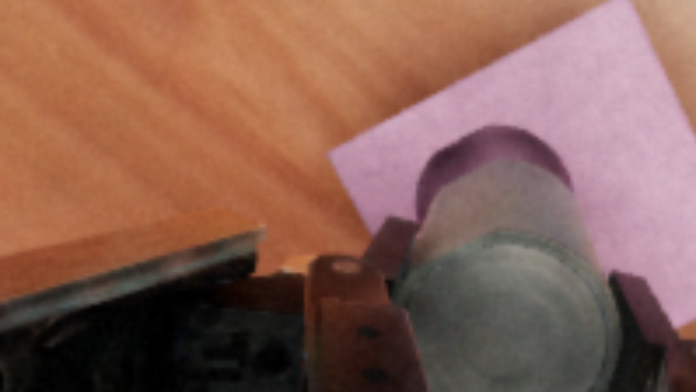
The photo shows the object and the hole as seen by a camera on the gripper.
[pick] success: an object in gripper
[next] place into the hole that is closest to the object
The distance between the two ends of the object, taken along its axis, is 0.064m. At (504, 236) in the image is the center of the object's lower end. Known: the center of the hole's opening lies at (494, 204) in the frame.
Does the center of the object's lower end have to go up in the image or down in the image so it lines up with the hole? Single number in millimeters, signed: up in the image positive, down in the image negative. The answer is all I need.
7.5
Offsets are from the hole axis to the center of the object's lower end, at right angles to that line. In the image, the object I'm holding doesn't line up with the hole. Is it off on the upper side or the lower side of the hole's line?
lower
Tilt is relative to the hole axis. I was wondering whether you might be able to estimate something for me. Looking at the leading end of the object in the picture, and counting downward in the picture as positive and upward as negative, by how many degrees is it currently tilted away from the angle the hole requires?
-6°
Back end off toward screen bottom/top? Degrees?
Toward screen bottom, 6°
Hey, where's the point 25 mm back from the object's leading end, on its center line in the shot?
(503, 269)
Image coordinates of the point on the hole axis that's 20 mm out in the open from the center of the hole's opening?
(494, 217)
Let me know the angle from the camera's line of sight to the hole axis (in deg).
9
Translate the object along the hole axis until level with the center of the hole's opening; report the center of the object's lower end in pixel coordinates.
(503, 231)
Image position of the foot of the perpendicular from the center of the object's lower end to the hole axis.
(494, 208)
